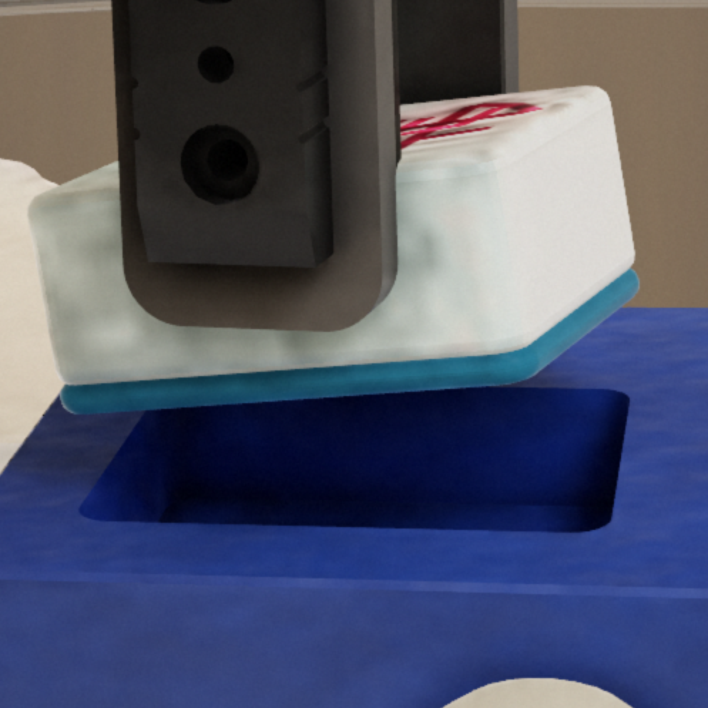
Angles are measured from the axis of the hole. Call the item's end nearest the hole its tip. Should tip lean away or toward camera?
away
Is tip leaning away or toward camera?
toward
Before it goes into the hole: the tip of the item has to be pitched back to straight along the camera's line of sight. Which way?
Away from the lens
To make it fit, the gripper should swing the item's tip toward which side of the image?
Left
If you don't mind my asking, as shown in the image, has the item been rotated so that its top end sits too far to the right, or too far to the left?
Its top end sits 7° too far to the left.
